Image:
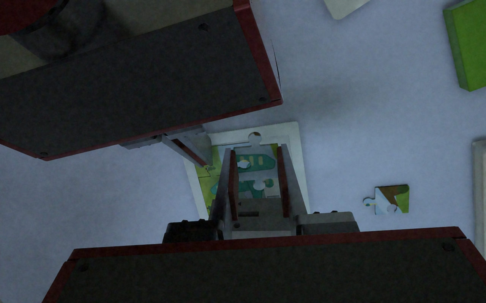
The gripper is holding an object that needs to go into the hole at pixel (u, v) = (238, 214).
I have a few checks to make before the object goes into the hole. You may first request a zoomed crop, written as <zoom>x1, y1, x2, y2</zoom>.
<zoom>160, 70, 340, 250</zoom>
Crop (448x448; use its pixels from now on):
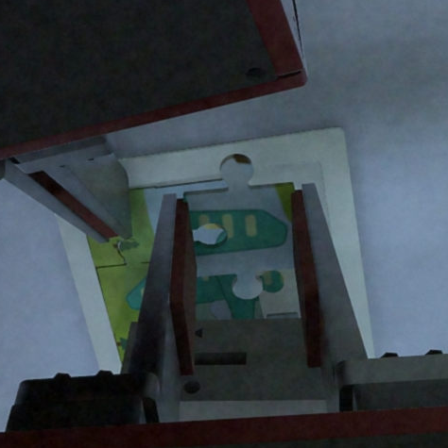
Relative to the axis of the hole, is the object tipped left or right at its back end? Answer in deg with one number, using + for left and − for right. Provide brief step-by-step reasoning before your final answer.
Leading end at (248, 296)
30 mm back along its center line: (240, 215)
If it were straight, that would be at (238, 214)
The difference has a component of 2.6 px right
At about 3.83 px/mm, that's 2.6 / 3.83 = 0.7 mm
Its back end leans asin(0.7 / 30) = 1° that way, so its leading end points left
Final answer: -1
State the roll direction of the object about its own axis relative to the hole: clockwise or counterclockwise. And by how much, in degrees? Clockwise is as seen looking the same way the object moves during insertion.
6° counterclockwise
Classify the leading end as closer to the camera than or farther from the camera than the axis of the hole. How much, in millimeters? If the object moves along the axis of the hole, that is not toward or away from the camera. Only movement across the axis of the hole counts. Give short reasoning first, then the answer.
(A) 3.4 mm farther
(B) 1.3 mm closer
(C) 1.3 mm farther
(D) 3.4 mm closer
Leading end at (248, 296), hole at (195, 359)
Gap along the axis ≈ 26.1 mm
Pushed straight in, it lands at (255, 358)
Its miss has a component of 8.6 px closer to the camera
Scale that way ≈ 2.5 px/mm
Offset = 8.6 / 2.5 = 3.4 mm
Final answer: D
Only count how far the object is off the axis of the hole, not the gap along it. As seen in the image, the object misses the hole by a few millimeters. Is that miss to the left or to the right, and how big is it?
To the right, 18.3 mm
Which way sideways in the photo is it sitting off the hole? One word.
right
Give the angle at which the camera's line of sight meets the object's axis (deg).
45
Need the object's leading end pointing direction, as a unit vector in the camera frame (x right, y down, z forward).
[0.10, 0.78, 0.62]
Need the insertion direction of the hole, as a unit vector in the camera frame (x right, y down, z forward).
[0.12, 0.78, 0.61]
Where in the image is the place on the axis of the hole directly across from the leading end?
(183, 298)
